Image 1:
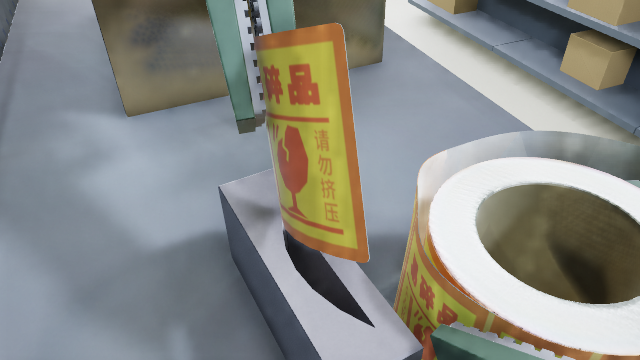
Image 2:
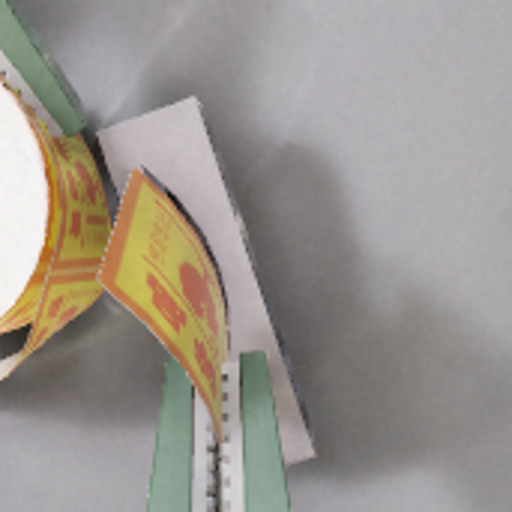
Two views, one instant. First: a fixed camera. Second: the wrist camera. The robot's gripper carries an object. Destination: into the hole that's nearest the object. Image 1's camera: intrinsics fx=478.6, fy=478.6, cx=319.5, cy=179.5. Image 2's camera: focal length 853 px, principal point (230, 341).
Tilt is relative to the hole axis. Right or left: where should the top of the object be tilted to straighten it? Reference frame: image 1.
right
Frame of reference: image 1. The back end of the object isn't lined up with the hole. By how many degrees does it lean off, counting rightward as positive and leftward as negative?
-5°
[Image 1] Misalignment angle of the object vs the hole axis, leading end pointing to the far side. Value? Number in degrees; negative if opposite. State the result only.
-22
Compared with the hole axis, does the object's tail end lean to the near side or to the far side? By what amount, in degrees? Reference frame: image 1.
22° to the far side
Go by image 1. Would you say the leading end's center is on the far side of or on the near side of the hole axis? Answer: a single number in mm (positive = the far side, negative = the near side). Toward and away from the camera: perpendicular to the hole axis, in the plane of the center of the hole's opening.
-0.6
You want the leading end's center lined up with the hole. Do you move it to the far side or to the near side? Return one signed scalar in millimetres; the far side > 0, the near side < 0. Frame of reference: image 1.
0.6
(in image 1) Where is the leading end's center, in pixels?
(307, 234)
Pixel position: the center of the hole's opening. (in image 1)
(309, 263)
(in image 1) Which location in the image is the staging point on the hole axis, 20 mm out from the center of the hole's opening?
(307, 210)
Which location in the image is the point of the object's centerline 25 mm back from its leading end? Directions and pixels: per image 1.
(293, 143)
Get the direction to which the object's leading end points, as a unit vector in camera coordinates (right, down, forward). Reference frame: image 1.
[0.13, 0.95, 0.28]
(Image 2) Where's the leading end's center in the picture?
(197, 274)
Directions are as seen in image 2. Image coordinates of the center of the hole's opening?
(200, 274)
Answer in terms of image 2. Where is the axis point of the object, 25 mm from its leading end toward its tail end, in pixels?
(193, 333)
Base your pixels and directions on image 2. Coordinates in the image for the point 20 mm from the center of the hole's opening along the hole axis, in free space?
(191, 279)
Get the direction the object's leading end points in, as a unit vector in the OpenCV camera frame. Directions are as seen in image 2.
[0.00, -0.49, 0.87]
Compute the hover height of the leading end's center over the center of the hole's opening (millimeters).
12.0
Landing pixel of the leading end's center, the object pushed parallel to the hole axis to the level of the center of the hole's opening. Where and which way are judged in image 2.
(202, 272)
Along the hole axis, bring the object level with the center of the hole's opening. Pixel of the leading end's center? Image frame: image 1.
(308, 264)
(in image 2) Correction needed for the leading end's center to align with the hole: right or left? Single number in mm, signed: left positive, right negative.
0.5
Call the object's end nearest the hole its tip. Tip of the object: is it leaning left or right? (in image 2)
Left.
